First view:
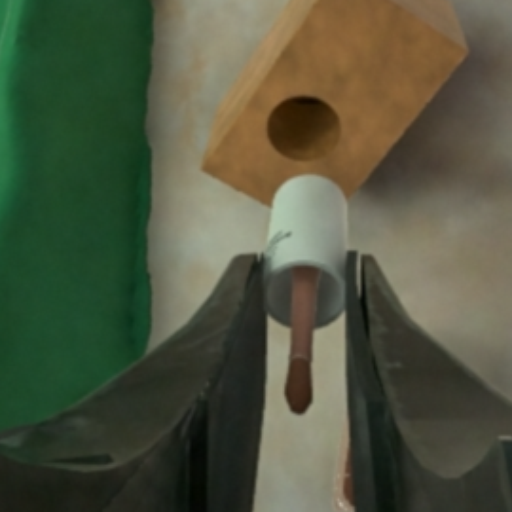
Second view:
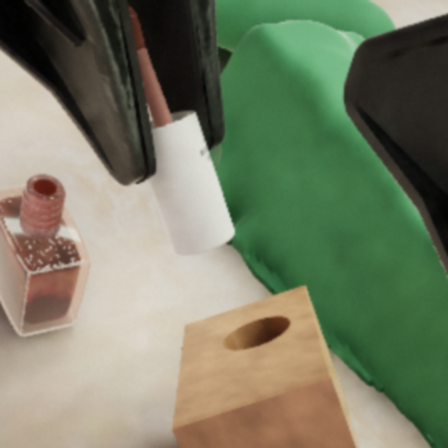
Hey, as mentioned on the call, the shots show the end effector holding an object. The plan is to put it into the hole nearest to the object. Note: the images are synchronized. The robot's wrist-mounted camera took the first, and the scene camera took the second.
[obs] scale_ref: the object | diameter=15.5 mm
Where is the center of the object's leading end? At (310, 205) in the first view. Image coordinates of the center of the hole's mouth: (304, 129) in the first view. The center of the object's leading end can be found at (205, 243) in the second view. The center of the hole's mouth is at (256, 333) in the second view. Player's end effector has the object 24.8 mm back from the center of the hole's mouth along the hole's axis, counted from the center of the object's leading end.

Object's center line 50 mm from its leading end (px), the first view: (299, 371)
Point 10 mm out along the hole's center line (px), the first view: (302, 150)
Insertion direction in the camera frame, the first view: [-0.01, -0.50, 0.87]
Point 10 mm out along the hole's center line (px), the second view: (242, 296)
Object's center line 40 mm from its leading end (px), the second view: (150, 84)
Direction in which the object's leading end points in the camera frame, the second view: [0.31, 0.90, 0.31]
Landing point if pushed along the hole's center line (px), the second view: (239, 334)
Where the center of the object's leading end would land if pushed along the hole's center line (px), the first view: (312, 147)

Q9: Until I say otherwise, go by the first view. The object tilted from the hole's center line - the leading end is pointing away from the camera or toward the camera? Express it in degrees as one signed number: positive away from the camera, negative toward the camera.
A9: 3

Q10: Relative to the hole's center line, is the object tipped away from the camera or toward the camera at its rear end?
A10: Toward

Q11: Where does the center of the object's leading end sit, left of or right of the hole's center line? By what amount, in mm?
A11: Right, 2 mm

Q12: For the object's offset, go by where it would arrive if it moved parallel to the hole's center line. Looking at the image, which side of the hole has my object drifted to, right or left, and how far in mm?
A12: Right, 2 mm

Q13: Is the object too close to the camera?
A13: No.
